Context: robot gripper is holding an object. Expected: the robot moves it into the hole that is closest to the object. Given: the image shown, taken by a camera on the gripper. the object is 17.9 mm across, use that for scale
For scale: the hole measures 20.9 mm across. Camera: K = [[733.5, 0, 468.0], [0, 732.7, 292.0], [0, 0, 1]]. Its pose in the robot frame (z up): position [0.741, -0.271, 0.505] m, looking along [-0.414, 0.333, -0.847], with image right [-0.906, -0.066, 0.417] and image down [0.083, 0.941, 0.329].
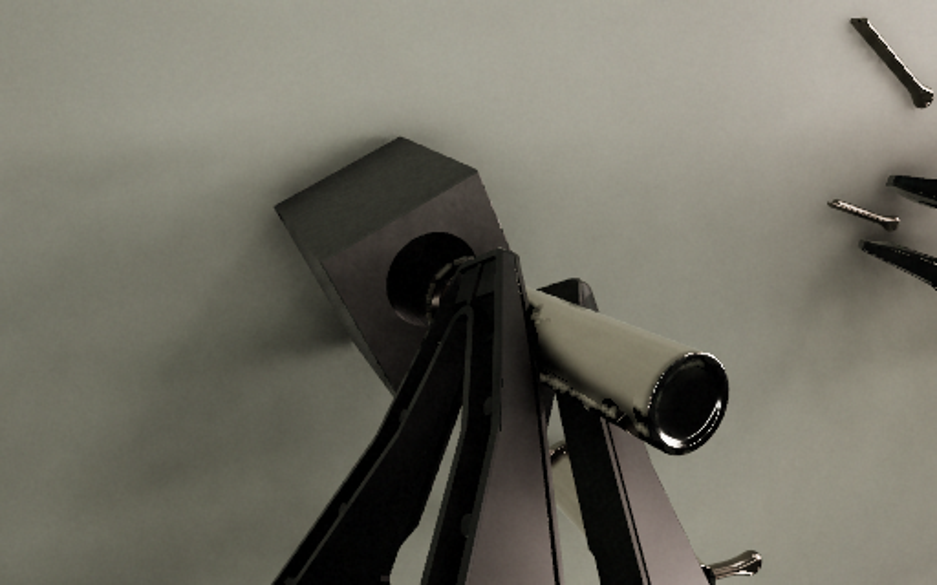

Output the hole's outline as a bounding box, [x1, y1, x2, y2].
[386, 232, 478, 326]
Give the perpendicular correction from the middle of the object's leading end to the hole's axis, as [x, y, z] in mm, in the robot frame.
[3.3, -1.8, 0.0]
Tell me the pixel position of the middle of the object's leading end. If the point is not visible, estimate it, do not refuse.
(463, 299)
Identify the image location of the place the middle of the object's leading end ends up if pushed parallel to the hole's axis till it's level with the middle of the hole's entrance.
(447, 286)
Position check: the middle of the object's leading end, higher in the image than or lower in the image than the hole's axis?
Lower
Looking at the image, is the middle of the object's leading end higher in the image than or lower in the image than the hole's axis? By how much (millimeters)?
Lower, 2.0 mm
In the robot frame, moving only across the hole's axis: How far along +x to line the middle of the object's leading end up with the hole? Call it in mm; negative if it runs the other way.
3.3
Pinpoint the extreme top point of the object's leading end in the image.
(460, 256)
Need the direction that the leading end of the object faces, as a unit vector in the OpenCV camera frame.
[-0.46, -0.20, 0.86]
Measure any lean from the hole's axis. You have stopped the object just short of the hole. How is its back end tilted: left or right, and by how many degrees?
Right, 3°
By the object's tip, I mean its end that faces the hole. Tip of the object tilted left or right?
Left
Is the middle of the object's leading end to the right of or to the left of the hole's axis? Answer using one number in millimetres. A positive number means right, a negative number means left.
3.2
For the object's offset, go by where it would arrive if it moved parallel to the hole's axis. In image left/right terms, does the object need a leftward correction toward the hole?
Yes
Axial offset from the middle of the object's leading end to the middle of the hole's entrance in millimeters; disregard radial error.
8.1 mm
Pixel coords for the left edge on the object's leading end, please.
(423, 307)
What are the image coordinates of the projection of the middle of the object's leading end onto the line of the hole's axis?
(449, 292)
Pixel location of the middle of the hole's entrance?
(433, 280)
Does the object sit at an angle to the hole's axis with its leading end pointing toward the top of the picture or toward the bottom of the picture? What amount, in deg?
Down, 7°
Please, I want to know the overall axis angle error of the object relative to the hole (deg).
8°
